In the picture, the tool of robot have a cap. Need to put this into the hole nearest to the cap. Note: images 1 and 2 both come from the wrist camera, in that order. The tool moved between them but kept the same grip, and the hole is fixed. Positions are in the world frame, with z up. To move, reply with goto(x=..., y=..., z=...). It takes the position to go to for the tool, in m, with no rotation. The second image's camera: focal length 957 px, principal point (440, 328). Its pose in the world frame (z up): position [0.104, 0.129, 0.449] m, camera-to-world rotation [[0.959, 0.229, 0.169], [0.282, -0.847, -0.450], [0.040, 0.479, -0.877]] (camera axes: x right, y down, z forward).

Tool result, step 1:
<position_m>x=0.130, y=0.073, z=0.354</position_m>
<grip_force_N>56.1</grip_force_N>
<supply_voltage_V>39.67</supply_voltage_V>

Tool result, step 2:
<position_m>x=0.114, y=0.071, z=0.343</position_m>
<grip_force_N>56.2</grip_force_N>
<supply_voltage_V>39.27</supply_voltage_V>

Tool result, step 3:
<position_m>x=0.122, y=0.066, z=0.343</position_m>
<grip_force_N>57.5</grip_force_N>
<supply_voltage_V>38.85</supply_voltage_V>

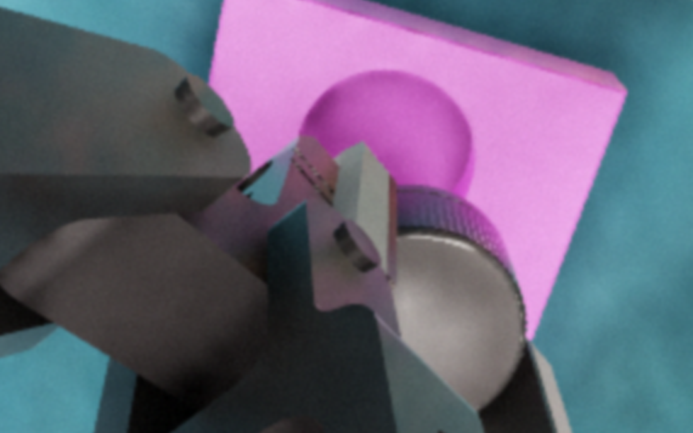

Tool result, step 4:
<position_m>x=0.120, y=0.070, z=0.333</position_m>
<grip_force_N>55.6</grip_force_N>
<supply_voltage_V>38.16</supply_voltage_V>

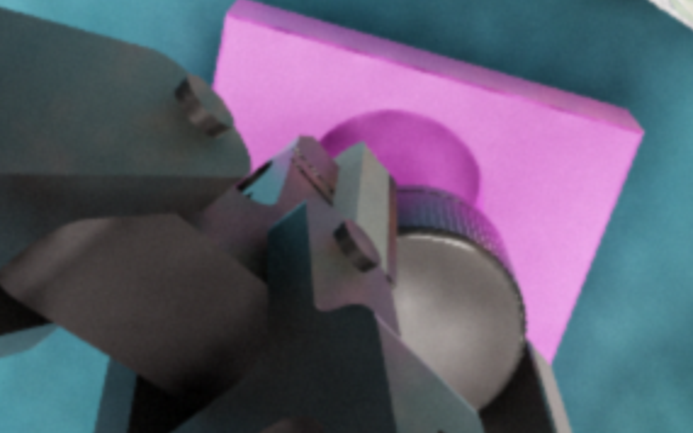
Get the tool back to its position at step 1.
goto(x=0.130, y=0.073, z=0.354)
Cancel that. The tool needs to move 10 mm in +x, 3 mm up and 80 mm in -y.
goto(x=0.130, y=-0.010, z=0.336)
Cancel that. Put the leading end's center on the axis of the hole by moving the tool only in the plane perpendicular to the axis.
goto(x=0.117, y=0.072, z=0.333)
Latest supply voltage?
38.16 V
